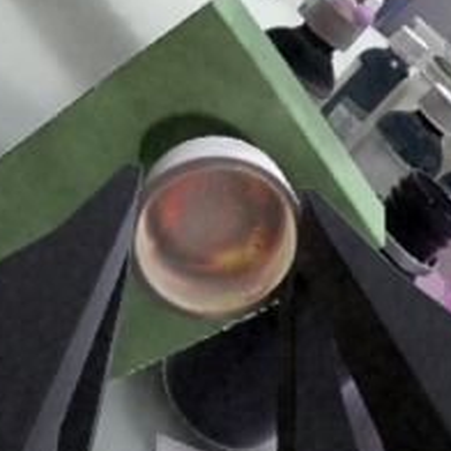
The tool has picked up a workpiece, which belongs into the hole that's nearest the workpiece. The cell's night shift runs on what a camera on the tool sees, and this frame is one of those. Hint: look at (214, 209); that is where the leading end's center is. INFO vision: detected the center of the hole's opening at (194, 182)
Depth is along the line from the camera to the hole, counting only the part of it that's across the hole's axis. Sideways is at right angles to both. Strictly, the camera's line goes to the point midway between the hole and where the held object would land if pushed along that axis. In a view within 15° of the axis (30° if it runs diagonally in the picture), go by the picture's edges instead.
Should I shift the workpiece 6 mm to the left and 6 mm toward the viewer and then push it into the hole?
Not yet. That move goes the wrong way. Tilt the workpiece's rear end 10 degrees to the left and 10 degrees away from the viewer, pivoting on its leading end. Shift the workpiece 6 mm to the left and 6 mm away from the viewer. Then push it straight in.
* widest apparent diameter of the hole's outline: 148 px
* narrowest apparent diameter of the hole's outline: 132 px
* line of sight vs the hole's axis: 26 degrees
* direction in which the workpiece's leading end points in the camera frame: [0.02, -0.22, 0.98]
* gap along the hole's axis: 17 mm
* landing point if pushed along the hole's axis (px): (232, 175)
